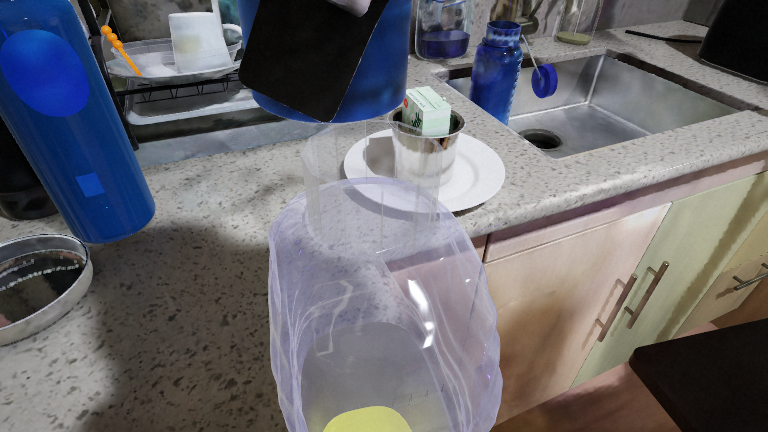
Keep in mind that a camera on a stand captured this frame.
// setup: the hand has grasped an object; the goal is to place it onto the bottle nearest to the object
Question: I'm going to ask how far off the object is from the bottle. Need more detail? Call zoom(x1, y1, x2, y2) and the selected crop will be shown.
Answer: zoom(100, 0, 500, 400)
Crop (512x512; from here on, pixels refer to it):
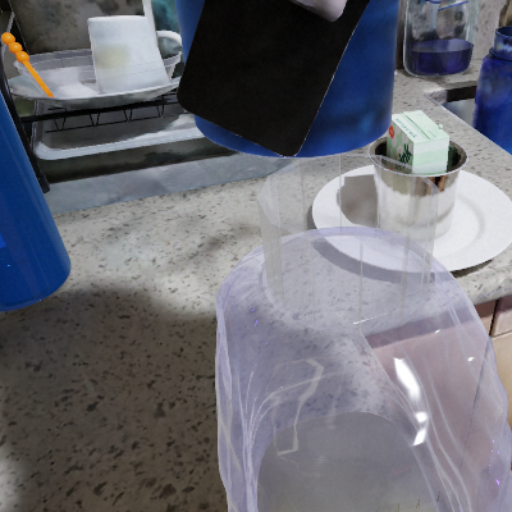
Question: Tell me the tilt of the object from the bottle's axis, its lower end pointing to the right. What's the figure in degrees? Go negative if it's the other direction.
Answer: -1
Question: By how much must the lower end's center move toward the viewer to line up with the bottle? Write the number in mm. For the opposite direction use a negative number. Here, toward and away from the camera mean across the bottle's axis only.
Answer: 19
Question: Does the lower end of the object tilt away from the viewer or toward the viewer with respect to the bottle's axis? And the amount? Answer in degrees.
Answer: Toward, 1 deg
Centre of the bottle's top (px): (349, 192)
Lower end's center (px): (295, 120)
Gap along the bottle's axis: 7 mm
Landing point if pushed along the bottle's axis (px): (297, 150)
